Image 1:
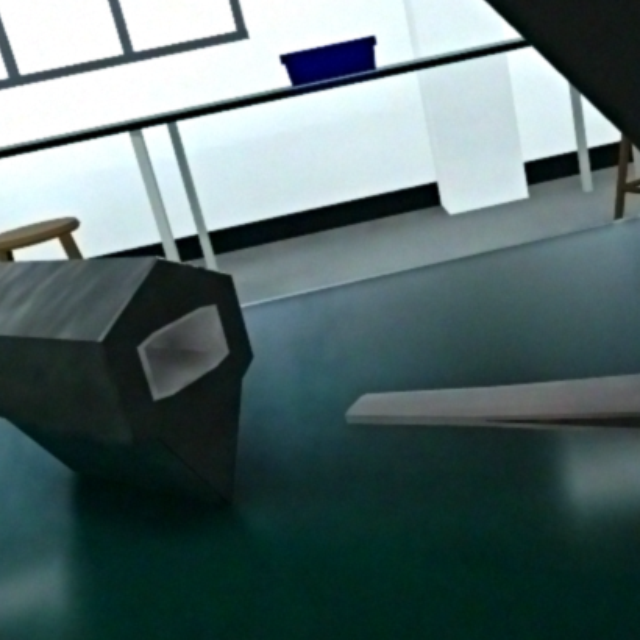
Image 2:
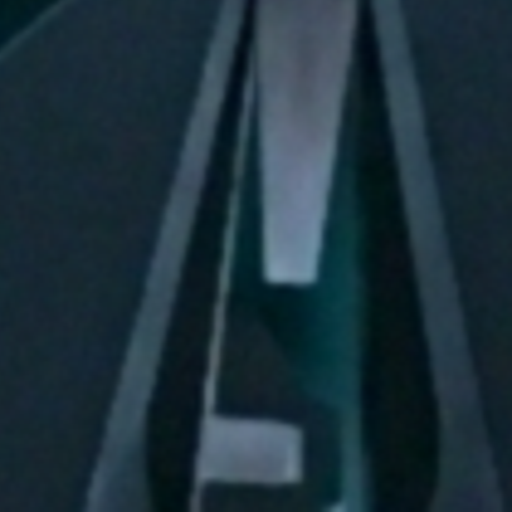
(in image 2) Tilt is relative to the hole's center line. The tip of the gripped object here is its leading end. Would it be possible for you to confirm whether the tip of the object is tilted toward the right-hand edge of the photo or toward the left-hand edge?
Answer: It is tilted toward the right-hand edge.

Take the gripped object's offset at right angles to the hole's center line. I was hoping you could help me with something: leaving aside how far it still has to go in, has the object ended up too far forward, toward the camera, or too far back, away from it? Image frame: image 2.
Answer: back

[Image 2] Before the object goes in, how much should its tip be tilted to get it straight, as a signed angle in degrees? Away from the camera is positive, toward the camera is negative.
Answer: -5°

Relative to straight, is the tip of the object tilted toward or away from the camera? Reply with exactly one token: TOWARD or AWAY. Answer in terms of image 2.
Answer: AWAY

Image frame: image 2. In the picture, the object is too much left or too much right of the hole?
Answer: Too much right

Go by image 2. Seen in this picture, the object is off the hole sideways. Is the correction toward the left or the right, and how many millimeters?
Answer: Toward the left, 3.2 mm
